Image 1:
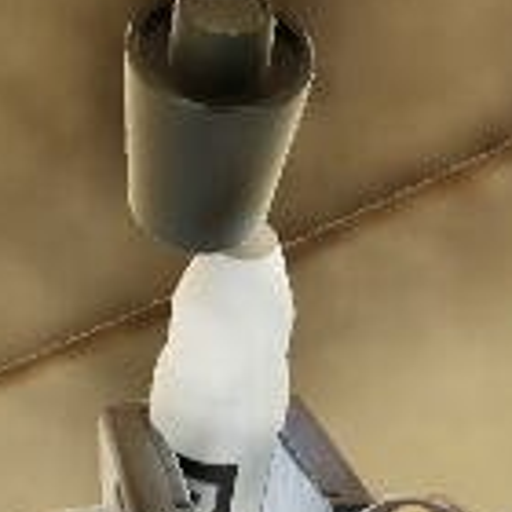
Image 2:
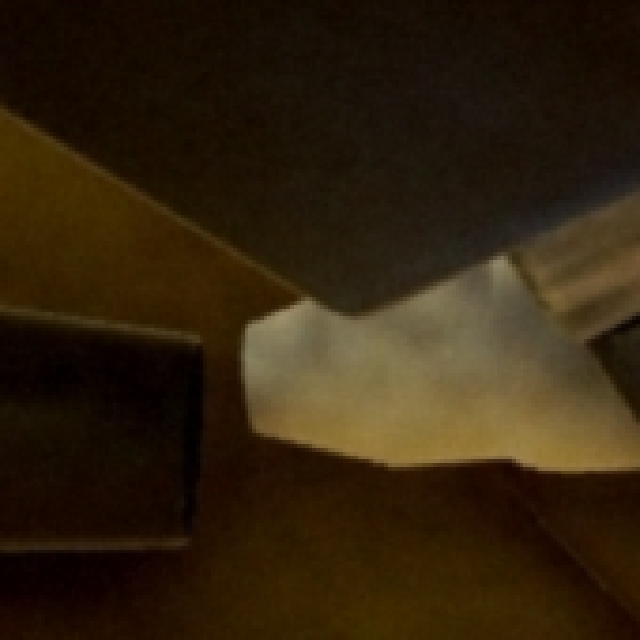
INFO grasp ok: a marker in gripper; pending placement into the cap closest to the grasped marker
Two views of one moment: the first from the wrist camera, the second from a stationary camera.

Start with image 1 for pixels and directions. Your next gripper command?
Tilt the marker's back end 2.4 degrees left and 10.2 degrees farther from the camera, pivoting on its leading end. Shift the marker 6 mm left. Then guide it straight in.
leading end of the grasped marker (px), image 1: [243, 238]
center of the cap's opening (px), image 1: [197, 203]
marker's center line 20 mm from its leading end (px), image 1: [224, 366]
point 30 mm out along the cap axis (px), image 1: [172, 362]
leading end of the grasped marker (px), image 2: [253, 378]
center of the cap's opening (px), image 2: [189, 440]
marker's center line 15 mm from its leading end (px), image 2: [455, 362]
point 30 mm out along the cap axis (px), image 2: [604, 466]
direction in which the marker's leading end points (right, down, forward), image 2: [-0.99, 0.08, 0.15]
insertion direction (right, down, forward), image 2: [-1.00, -0.06, 0.03]
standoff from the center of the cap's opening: 4 mm
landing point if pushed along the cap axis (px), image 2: [197, 375]
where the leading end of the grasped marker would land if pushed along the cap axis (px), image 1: [248, 213]
